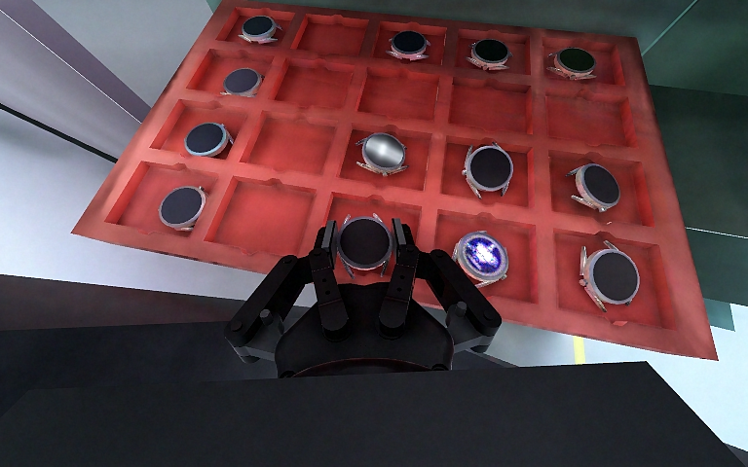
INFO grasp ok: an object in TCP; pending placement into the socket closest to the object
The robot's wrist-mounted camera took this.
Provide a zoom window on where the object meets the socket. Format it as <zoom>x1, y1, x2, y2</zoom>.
<zoom>210, 150, 450, 390</zoom>
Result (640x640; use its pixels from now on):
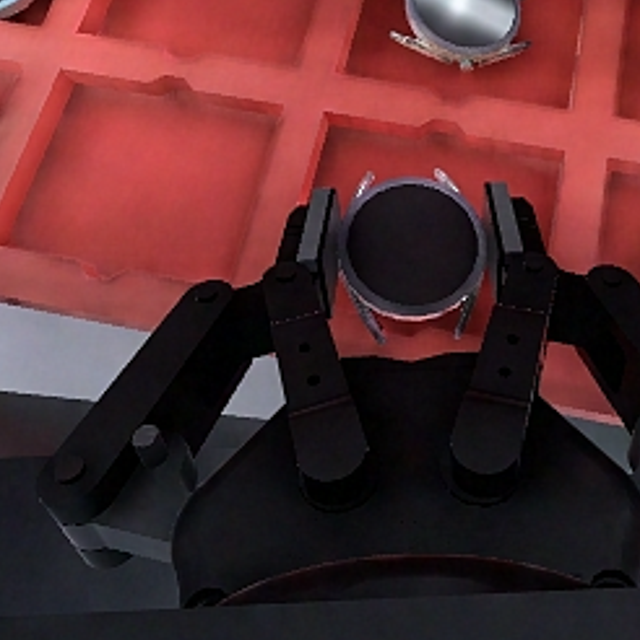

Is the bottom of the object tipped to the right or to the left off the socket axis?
Left

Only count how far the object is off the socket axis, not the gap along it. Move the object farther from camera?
Yes

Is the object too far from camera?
No

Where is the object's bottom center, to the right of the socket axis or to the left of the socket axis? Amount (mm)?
Left, 5.9 mm

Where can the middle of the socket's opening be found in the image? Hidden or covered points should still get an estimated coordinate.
[423, 221]

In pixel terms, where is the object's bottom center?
[411, 254]

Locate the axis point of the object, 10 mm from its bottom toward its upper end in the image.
[413, 243]

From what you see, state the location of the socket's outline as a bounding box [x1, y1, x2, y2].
[266, 100, 568, 360]

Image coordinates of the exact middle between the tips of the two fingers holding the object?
[411, 217]

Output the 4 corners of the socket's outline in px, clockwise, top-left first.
[326, 100], [568, 139], [536, 360], [266, 308]

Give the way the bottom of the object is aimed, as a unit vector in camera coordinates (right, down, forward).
[-0.10, 0.39, 0.91]

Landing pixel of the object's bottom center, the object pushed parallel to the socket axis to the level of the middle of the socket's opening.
[413, 266]
